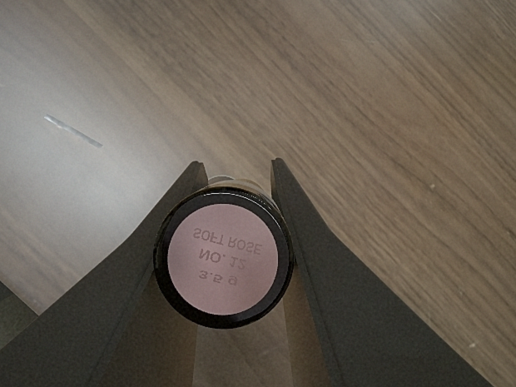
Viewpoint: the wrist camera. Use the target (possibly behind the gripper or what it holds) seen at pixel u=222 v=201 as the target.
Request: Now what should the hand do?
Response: Tilt the held object's tail end 14° right and 6° up in the image, pivoting on its leading end. Move the held object 2.7 mm left and 1.1 mm up in the image. Then slide it straight in.

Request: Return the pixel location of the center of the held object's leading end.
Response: (241, 205)

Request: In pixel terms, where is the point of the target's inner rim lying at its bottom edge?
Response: (221, 227)

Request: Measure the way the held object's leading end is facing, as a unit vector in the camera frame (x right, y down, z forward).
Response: [0.02, 0.02, 1.00]

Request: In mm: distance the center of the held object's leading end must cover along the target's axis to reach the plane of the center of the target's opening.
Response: Can't tell exactly from nearly end-on: roughly 9 to 23 mm. A look from the side would settle it.

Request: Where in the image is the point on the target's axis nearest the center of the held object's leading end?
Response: (232, 201)

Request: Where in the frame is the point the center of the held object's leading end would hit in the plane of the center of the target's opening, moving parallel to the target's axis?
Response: (229, 204)

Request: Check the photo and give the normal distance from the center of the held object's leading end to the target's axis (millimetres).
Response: 2.9
